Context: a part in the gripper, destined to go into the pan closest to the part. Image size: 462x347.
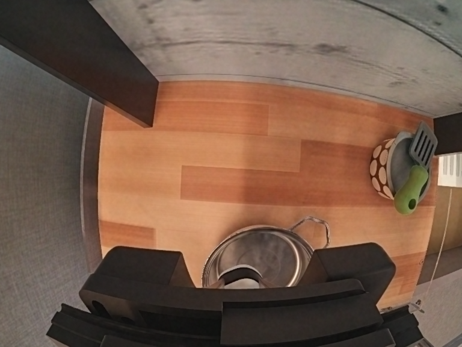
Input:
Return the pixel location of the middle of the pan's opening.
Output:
[262, 283]

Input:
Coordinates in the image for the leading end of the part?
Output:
[240, 283]

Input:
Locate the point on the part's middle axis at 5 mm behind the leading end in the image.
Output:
[240, 285]

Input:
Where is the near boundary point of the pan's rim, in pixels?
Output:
[255, 229]

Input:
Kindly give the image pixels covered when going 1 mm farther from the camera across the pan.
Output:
1.0

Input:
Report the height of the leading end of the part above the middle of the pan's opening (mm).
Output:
2 mm

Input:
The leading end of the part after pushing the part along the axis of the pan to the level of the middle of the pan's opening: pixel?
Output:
[240, 281]

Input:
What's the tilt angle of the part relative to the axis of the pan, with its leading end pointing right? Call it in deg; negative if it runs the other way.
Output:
-0.8

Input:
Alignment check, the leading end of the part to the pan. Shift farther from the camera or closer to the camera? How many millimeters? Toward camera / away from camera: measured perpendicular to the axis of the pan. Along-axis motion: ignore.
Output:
farther, 5 mm

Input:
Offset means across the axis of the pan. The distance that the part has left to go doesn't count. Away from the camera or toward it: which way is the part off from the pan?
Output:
toward

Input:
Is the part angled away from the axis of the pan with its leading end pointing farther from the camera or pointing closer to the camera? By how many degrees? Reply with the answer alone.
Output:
farther, 3.4°
